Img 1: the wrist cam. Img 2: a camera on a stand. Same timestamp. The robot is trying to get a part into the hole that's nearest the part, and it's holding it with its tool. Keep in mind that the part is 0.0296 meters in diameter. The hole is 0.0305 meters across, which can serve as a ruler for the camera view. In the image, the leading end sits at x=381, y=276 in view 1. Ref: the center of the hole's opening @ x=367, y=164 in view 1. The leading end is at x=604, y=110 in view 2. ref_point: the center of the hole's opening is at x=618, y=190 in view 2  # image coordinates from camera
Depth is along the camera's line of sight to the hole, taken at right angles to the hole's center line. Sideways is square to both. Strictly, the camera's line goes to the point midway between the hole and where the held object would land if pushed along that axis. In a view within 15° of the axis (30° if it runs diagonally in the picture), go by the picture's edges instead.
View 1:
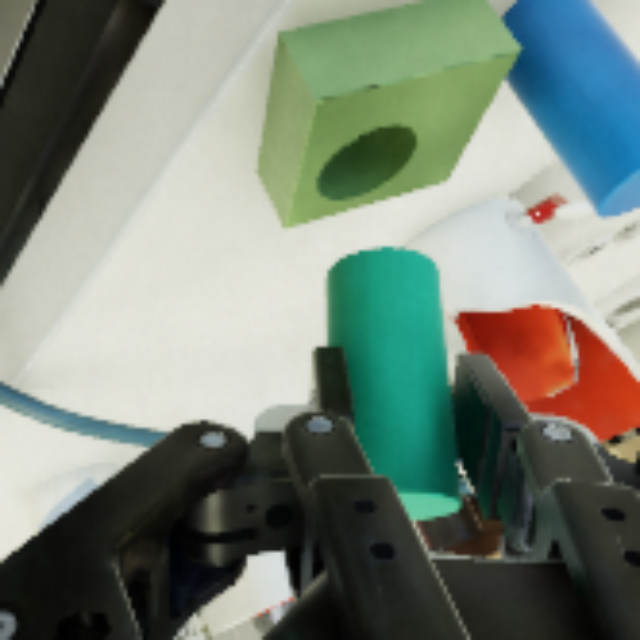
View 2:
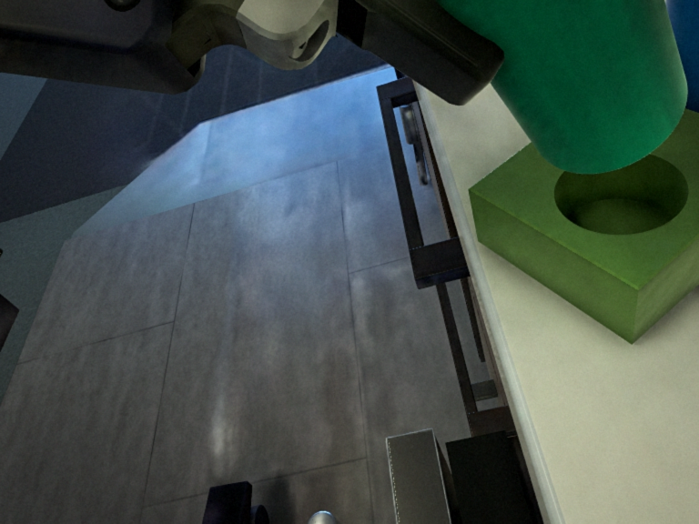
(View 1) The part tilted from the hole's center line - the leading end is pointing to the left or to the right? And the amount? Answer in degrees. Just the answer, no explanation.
20.5° right
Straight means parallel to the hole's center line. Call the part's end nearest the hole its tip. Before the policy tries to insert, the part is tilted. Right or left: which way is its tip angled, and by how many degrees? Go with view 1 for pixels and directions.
Right, 20.5 degrees
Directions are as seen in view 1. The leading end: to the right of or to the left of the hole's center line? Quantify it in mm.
10.8 mm left
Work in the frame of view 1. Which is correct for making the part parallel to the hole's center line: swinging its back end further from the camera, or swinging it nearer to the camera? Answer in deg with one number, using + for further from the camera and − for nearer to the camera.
12.8
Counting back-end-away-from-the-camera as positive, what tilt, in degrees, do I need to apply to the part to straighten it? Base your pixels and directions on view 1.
12.8 degrees
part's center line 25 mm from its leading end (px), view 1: x=386, y=363
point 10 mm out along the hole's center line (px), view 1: x=382, y=193
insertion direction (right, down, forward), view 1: [-0.39, -0.86, 0.34]
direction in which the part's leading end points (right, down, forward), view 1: [0.02, -0.90, 0.43]
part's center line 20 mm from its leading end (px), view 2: x=574, y=48
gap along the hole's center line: 32.0 mm
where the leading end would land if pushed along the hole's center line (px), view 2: x=600, y=219
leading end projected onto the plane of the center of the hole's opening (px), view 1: x=330, y=181
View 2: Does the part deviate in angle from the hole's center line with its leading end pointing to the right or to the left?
right
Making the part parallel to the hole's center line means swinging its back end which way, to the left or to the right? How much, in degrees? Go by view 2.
14.8° right
